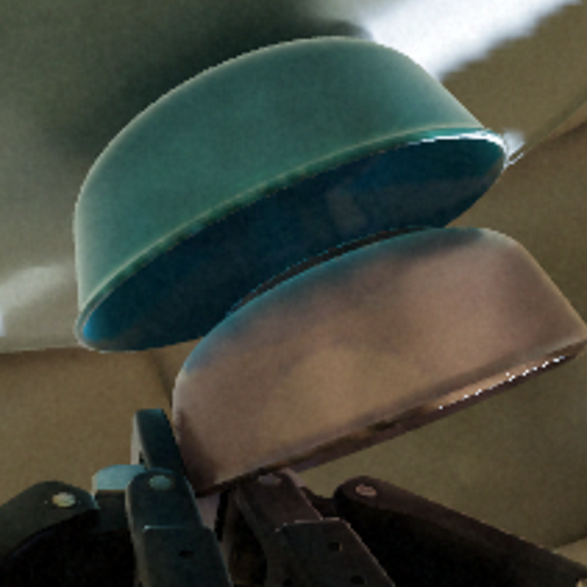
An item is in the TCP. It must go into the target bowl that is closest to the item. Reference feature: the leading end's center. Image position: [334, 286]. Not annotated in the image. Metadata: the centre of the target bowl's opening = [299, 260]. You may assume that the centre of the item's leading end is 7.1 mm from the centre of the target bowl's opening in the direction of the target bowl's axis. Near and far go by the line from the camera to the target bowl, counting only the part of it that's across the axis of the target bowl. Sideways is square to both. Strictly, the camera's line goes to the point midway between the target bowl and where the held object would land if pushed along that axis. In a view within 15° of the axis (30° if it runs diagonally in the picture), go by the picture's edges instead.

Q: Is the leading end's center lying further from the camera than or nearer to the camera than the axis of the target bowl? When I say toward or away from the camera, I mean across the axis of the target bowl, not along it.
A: Further

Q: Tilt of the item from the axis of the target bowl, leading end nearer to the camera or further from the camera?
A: Further

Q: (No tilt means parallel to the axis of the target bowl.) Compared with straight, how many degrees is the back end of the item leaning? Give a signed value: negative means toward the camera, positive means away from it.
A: -4.7°

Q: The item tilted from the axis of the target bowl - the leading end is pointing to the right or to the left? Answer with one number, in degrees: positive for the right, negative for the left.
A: 0.9

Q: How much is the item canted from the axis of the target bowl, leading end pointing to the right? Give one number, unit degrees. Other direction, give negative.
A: 0.9

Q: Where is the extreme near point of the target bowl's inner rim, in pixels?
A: [263, 195]

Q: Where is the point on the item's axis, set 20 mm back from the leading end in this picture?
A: [363, 358]

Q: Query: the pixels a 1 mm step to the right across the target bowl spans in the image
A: 4.0

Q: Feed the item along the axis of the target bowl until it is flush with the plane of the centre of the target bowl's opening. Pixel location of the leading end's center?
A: [323, 262]

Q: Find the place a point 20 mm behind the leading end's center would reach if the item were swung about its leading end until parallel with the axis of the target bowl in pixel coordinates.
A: [364, 358]
